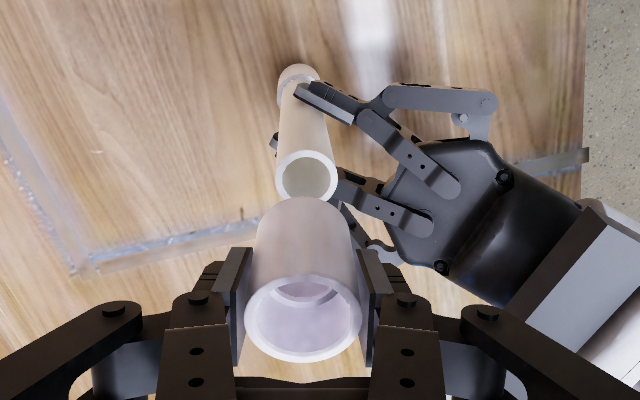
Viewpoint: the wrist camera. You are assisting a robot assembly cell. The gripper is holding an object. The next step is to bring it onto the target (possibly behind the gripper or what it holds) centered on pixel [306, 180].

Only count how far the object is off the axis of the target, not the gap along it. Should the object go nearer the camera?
Yes
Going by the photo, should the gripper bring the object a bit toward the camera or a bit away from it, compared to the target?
A bit toward the camera, 7.6 mm.
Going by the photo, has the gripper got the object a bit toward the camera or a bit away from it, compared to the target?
A bit away from the camera, 7.6 mm.
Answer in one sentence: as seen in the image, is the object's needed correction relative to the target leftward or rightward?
Its needed correction is rightward.
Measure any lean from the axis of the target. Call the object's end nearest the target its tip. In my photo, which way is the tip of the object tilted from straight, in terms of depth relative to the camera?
Toward the camera
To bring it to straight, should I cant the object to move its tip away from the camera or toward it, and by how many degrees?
Tip away from the camera, 3°
